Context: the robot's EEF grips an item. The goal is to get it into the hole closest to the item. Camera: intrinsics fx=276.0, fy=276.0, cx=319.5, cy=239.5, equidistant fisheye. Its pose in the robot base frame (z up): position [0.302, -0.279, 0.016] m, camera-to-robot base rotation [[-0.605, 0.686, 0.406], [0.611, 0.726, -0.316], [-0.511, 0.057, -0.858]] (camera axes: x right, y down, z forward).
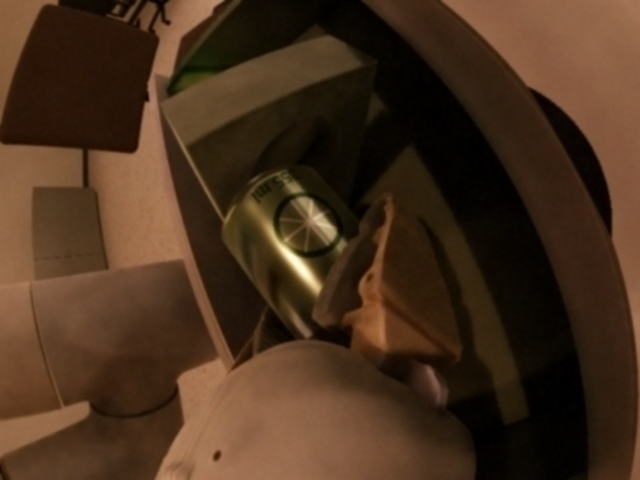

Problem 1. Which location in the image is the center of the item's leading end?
(261, 196)
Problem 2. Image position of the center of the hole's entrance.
(299, 163)
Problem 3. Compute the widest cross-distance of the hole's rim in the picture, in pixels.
112 px
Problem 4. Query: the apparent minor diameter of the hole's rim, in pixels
62 px
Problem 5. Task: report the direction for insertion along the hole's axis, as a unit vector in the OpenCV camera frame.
[-0.61, -0.73, 0.32]
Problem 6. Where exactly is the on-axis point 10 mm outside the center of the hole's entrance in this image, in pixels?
(309, 174)
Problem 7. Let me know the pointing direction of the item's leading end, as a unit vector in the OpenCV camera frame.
[-0.63, -0.76, 0.18]
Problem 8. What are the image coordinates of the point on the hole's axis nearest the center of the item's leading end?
(304, 168)
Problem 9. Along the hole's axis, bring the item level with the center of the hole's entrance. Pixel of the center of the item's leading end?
(257, 191)
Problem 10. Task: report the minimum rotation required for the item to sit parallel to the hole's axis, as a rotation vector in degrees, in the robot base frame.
[7, 0, 4]
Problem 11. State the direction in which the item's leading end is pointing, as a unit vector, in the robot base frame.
[-0.07, -0.99, 0.12]
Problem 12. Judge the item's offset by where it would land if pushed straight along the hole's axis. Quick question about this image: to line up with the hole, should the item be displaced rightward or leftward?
It should be displaced rightward.
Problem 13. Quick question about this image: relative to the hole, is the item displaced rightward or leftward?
It's displaced leftward.
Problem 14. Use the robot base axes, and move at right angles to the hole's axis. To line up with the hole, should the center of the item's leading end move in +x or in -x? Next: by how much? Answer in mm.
-x, 24 mm
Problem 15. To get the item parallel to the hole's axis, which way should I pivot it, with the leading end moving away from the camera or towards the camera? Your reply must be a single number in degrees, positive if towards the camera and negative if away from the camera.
-8
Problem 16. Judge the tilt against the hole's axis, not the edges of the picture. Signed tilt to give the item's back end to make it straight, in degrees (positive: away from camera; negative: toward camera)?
-8°
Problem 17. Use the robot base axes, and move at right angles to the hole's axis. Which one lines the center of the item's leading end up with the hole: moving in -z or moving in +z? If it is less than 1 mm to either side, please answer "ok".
-z
